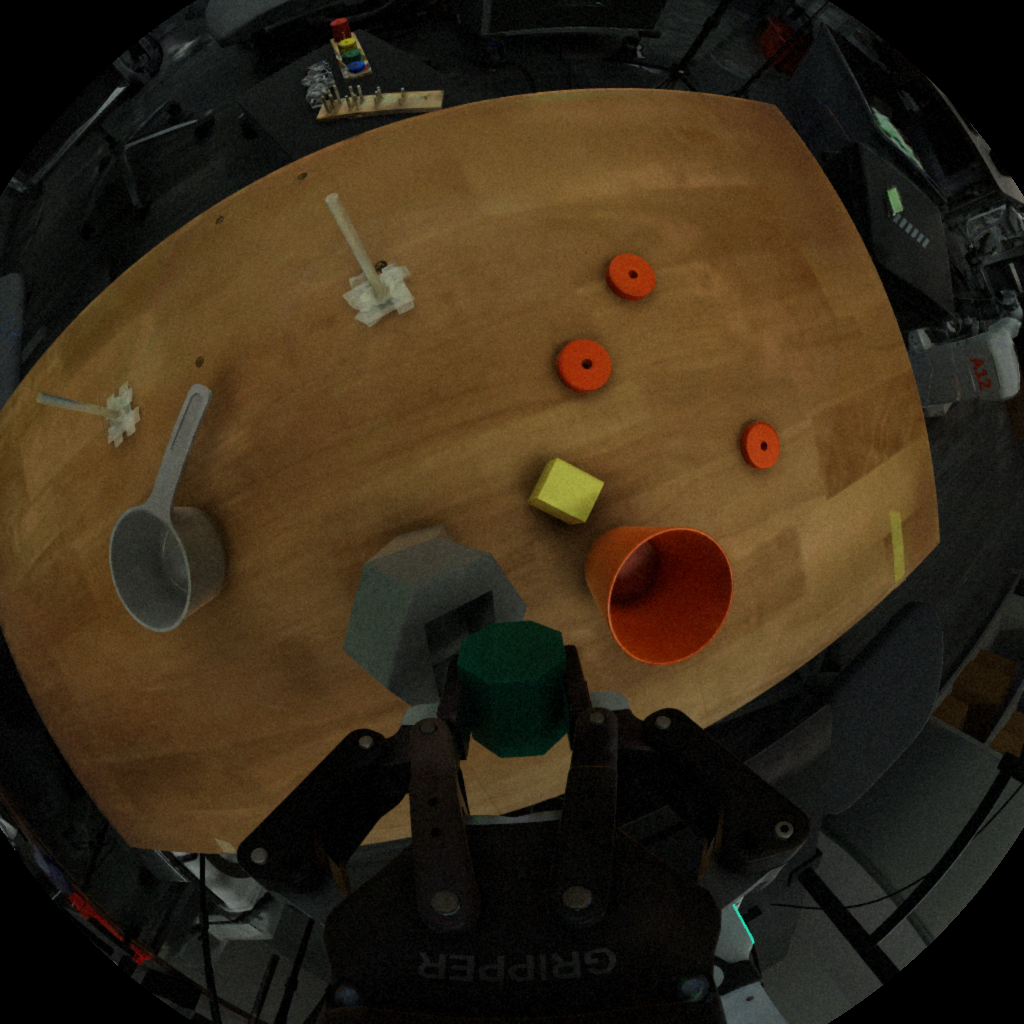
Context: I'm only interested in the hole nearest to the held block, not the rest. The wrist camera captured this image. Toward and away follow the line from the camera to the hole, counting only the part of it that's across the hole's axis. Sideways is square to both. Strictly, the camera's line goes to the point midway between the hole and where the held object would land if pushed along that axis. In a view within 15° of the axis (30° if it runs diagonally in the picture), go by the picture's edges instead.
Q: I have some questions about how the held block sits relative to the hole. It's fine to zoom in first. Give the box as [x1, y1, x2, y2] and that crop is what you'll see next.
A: [370, 520, 640, 790]
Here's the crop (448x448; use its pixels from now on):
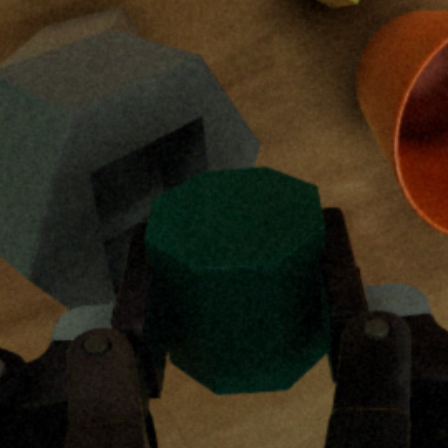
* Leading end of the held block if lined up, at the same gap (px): (217, 236)
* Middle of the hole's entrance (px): (158, 206)
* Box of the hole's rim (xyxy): [89, 115, 215, 295]
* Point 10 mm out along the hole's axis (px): (183, 219)
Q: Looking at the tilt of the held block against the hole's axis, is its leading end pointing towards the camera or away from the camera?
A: Away
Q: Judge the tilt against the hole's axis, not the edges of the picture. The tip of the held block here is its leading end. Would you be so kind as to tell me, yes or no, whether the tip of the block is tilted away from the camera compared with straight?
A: Yes
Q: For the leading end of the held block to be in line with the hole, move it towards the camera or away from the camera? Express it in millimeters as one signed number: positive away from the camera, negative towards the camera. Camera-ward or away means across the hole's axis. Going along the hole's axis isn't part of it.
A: +8.3
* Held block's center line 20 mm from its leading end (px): (247, 281)
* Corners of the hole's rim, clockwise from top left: (89, 173), (202, 115), (215, 231), (114, 295)
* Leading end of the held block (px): (187, 248)
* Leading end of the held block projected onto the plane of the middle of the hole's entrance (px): (129, 216)
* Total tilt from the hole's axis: 2°
